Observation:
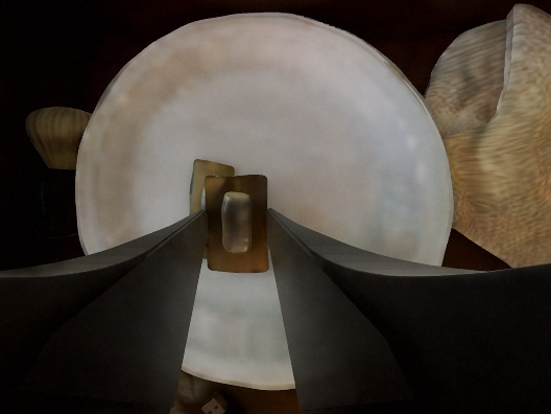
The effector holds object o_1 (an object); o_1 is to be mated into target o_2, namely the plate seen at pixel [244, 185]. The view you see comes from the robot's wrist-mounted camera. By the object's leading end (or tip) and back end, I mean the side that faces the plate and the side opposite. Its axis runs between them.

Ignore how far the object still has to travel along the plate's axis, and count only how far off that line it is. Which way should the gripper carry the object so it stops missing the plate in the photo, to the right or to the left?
It should carry it to the right.

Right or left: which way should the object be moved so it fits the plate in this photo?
right

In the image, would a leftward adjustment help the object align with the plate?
No

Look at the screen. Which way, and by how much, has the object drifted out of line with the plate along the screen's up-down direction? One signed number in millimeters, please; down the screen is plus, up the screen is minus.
+23.2 mm
